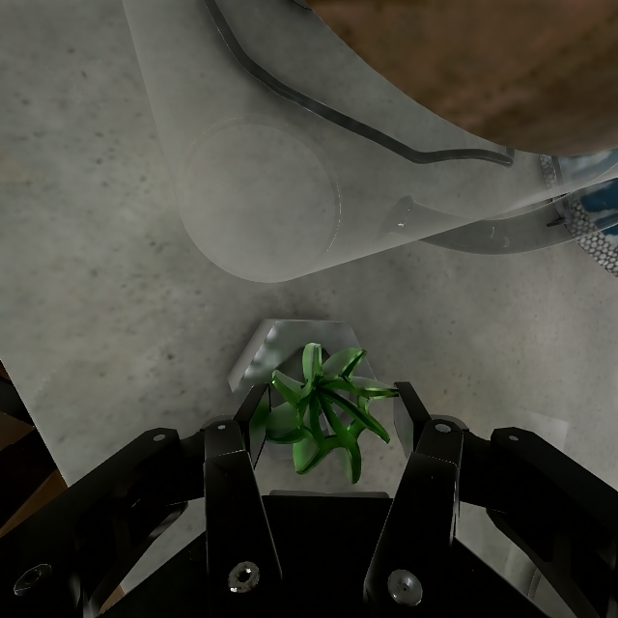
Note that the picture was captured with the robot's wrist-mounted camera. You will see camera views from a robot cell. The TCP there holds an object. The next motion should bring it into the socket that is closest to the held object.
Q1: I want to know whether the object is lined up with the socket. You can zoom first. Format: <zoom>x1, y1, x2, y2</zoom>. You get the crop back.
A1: <zoom>210, 300, 390, 480</zoom>
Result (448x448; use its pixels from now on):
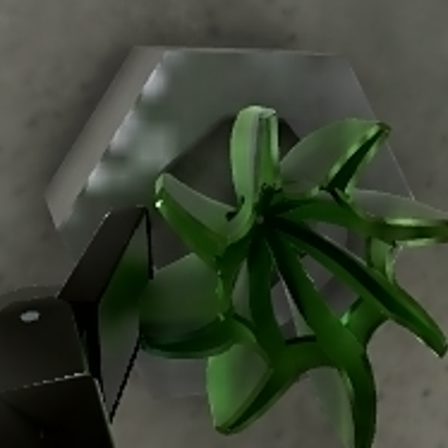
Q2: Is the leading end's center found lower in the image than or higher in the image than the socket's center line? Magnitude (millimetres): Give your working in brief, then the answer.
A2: Leading end at (260, 219), socket at (254, 220)
Gap along the axis ≈ 3.1 mm
Pushed straight in, it lands at (255, 216)
Its miss has a component of 4.6 px toward the top of the picture
Scale that way ≈ 4.25 px/mm
Offset = 4.6 / 4.25 = 1.1 mm
So: higher, 1.1 mm
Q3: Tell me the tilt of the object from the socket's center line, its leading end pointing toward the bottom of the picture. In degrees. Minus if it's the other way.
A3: 2
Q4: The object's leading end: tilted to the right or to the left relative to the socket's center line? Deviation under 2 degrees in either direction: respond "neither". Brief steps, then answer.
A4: Leading end at (260, 219)
50 mm back along its center line: (313, 283)
If it were straight, that would be at (360, 291)
The difference has a component of 46.1 px to the left
At about 5.4 px/mm, that's 46.1 / 5.4 = 8.5 mm
Its tail end leans asin(8.5 / 50) = 10° that way, so its leading end points to the right
So: right
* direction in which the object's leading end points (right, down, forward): [-0.16, 0.04, 0.99]
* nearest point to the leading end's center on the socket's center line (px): (259, 224)
